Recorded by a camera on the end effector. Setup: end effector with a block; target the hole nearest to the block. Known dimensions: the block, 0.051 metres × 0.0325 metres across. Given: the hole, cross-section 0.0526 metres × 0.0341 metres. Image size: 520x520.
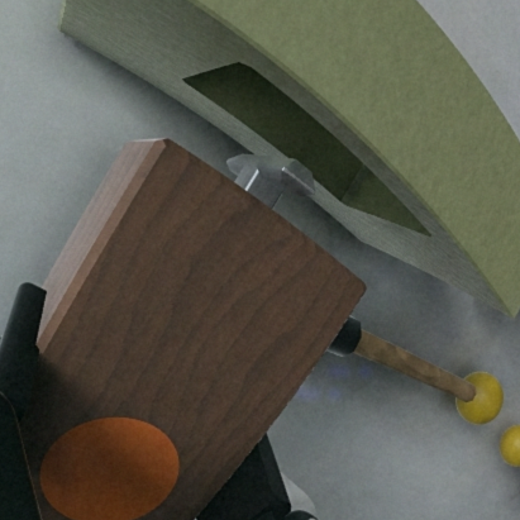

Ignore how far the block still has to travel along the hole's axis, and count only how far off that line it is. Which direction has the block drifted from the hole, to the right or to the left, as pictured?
It has drifted to the left.
